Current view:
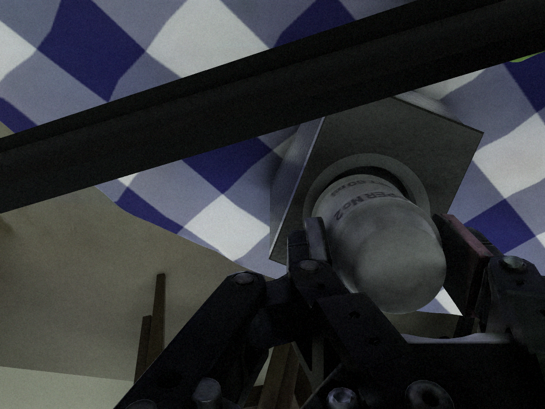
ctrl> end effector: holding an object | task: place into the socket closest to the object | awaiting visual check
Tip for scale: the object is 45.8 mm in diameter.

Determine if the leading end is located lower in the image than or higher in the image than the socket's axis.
lower

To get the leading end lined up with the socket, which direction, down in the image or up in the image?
up

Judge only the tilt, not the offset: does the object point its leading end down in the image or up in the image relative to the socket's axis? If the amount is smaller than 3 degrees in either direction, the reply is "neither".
neither

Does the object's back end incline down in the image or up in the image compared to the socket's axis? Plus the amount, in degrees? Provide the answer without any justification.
0 degrees

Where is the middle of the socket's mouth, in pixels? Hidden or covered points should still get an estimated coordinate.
(366, 217)

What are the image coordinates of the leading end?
(360, 223)

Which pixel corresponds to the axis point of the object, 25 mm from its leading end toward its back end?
(371, 236)

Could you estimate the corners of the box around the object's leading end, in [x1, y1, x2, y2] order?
[310, 174, 409, 271]

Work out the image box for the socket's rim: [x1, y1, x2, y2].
[315, 166, 417, 266]

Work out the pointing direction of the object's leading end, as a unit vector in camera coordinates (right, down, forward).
[0.02, -0.17, 0.99]

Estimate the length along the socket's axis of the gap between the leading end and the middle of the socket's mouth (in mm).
1.2

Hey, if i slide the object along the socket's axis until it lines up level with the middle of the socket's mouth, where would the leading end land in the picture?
(359, 223)

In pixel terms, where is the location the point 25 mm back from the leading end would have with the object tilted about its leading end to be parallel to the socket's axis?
(371, 236)
